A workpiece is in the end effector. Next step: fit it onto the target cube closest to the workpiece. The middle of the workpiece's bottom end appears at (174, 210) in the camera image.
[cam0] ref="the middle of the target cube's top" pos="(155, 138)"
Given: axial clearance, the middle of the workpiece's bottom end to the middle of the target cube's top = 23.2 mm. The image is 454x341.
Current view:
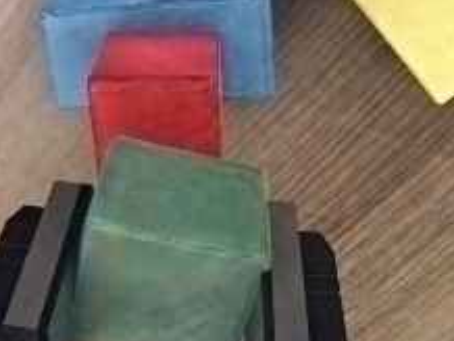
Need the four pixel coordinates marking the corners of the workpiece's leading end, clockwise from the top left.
(113, 130), (270, 167), (229, 278), (87, 247)
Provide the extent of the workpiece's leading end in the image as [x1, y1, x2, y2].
[87, 130, 270, 278]
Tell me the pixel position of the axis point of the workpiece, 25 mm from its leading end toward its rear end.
(163, 294)
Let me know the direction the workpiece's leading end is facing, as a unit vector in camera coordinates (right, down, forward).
[0.09, -0.35, 0.93]
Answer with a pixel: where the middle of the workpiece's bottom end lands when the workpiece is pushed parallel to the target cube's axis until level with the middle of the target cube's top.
(180, 148)
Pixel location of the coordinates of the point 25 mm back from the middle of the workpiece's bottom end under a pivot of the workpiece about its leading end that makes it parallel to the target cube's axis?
(165, 296)
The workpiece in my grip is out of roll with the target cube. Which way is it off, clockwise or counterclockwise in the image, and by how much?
Clockwise, by 15°.
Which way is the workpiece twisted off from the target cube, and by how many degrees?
Clockwise, 15°
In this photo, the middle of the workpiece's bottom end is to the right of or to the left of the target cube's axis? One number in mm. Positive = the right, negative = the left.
+6.0
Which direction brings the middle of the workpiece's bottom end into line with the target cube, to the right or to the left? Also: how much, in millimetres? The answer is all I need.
Left, 6.0 mm
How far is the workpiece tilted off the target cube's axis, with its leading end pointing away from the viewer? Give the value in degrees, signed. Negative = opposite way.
+1
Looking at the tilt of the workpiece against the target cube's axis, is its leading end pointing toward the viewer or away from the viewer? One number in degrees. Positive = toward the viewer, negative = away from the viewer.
-1
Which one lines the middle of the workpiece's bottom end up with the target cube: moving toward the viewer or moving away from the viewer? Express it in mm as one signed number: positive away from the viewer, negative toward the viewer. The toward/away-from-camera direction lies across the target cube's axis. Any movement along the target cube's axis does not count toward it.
-2.0
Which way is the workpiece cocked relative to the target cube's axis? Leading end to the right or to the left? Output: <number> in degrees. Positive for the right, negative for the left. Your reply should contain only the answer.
+1
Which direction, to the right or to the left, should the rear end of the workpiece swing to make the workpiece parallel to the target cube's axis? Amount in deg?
Right, 1°
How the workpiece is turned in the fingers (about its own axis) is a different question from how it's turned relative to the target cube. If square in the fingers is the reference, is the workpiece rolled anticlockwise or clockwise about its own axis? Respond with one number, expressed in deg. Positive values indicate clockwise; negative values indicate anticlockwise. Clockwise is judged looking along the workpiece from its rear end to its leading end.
+9
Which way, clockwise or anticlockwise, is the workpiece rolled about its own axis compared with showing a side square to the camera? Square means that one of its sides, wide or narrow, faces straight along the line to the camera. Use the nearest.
Clockwise
